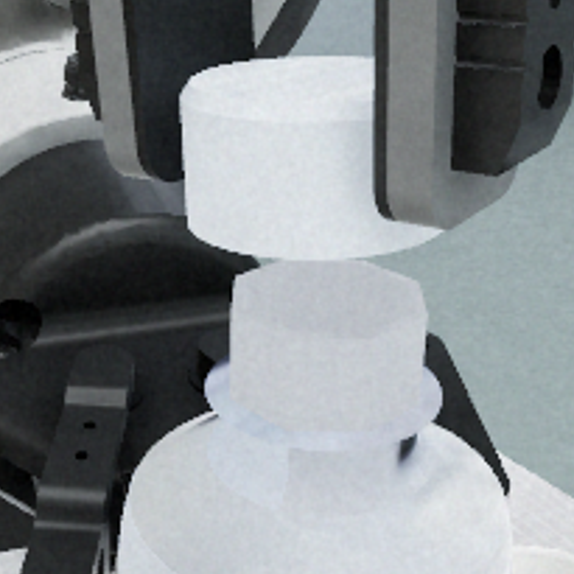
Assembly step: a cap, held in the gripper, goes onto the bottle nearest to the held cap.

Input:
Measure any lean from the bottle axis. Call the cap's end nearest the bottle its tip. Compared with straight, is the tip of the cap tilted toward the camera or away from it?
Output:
The tip is tilted 2° toward the camera.

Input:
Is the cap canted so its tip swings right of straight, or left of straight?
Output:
Right

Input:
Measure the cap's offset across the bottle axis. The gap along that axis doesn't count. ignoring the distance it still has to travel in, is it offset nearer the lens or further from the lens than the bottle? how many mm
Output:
nearer the lens, 2.8 mm

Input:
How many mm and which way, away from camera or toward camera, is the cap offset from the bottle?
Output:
2.8 mm toward the camera.

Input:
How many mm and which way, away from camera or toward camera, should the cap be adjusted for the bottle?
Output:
2.8 mm away from the camera.

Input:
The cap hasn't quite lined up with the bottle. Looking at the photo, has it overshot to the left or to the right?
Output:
It has overshot to the left.
